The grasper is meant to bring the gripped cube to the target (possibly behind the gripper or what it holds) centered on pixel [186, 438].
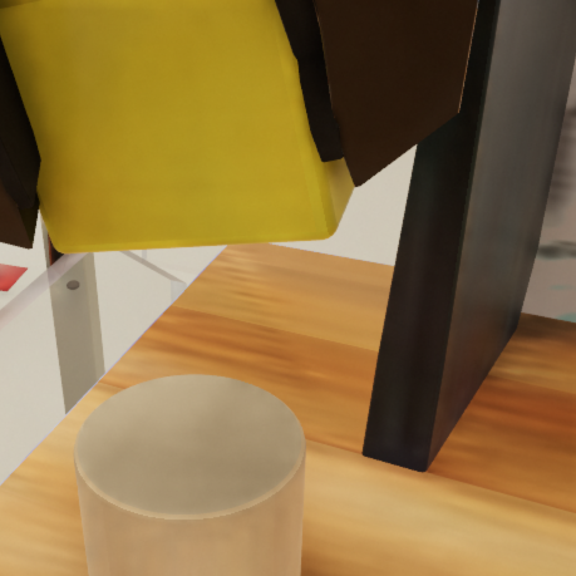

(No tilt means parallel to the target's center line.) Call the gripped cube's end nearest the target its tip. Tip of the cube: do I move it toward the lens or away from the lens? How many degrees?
Toward the lens, 3°
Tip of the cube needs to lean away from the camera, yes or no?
No
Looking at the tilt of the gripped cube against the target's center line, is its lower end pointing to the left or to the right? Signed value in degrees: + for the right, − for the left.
12
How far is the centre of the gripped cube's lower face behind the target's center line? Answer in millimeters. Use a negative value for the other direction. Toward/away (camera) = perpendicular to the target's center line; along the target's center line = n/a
-0.6
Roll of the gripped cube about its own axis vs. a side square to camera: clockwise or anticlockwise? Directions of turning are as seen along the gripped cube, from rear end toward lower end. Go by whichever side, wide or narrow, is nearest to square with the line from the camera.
clockwise
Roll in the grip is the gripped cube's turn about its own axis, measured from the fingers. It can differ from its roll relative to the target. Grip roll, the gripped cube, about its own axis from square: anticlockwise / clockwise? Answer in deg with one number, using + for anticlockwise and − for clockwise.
-13
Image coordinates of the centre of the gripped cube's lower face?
(230, 165)
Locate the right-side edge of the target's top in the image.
(306, 434)
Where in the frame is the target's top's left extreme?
(72, 442)
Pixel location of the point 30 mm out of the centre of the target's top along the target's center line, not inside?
(177, 227)
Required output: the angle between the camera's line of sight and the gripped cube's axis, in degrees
61
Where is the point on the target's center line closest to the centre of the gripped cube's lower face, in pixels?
(174, 168)
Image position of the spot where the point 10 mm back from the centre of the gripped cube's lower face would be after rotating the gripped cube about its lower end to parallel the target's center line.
(229, 71)
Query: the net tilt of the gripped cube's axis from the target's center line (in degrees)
13
